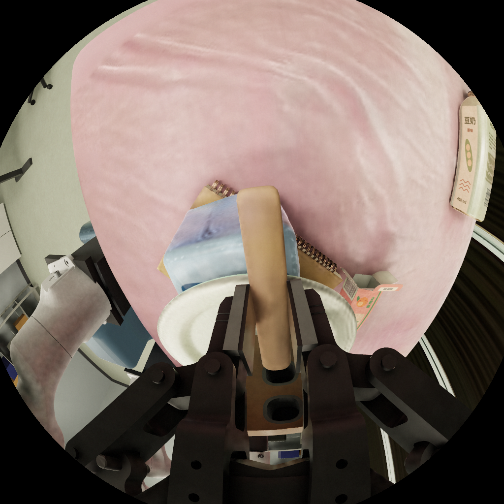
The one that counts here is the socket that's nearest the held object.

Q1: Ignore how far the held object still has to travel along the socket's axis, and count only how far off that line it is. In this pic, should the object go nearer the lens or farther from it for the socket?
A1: Farther
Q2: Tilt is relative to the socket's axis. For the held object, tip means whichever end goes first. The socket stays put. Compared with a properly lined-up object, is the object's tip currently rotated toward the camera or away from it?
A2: The tip is rotated 11° toward the camera.
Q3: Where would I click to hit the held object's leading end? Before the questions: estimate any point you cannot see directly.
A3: [276, 362]
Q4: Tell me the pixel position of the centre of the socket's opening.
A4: [280, 372]
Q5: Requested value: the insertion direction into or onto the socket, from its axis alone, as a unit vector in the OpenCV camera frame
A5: [0.21, 0.86, 0.47]
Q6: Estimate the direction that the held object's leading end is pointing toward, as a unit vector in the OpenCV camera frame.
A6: [0.13, 0.95, 0.29]
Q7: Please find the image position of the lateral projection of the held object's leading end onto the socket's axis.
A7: [277, 359]
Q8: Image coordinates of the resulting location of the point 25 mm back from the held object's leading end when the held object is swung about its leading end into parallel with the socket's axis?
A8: [271, 343]
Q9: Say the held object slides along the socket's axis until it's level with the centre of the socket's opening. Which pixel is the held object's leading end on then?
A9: [279, 375]
